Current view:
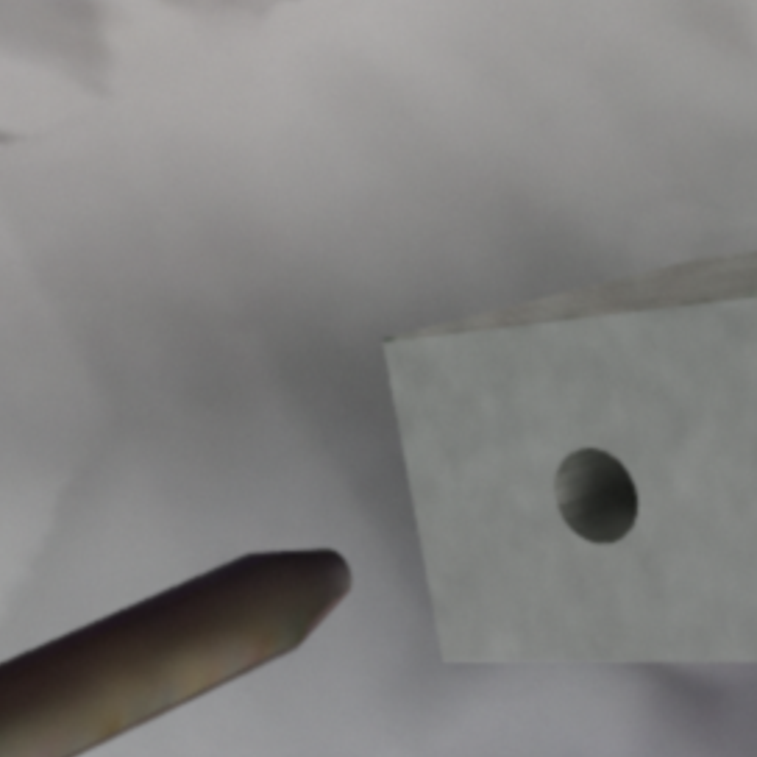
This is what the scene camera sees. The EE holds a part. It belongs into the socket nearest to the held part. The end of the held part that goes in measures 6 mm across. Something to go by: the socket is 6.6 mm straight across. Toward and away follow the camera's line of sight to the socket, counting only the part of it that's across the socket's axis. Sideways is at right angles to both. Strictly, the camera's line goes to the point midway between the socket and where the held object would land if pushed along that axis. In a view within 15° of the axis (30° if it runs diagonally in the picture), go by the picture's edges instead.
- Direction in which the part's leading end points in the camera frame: [0.74, -0.18, 0.65]
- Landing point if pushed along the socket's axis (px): (631, 466)
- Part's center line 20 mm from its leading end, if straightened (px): (95, 658)

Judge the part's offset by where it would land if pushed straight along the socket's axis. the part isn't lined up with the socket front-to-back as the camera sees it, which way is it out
forward, toward the camera

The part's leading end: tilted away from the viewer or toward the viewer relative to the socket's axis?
Toward

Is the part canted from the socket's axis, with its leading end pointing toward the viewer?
Yes
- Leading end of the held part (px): (332, 573)
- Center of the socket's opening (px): (595, 496)
